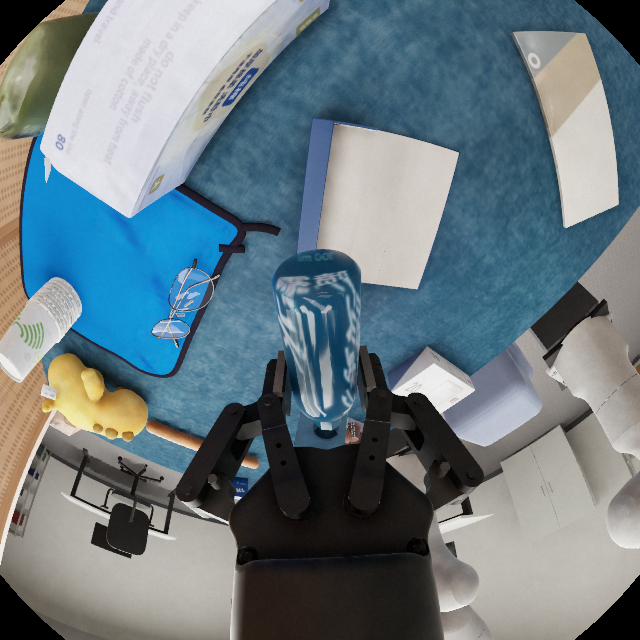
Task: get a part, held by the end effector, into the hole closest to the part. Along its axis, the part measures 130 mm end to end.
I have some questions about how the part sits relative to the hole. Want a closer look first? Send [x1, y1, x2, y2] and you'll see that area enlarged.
[250, 330, 390, 470]
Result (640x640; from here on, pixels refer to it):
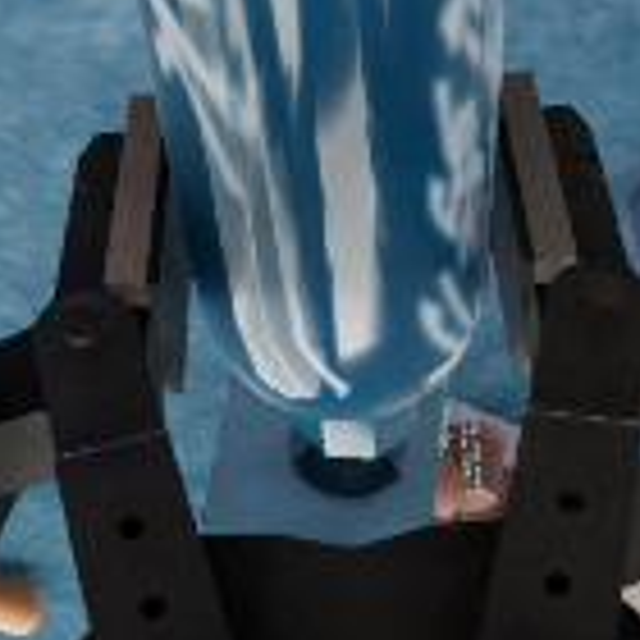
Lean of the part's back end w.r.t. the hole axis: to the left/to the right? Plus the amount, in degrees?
left, 6.0°
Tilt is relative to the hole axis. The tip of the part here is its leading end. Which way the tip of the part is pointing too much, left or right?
It points too much to the right.
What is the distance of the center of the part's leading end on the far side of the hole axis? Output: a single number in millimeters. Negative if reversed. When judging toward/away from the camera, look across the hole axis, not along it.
-3.4
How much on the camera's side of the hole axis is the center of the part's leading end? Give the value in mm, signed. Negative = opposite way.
3.4
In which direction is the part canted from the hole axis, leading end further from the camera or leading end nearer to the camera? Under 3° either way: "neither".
neither
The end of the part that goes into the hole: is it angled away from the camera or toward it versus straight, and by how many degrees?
Away from the camera, 1.9°
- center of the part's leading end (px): (356, 405)
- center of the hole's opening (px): (349, 443)
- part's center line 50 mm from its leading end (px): (343, 223)
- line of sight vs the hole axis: 30.2°
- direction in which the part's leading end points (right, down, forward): [0.06, 0.77, 0.63]
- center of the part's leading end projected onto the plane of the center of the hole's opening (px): (349, 459)
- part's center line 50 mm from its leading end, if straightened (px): (381, 217)
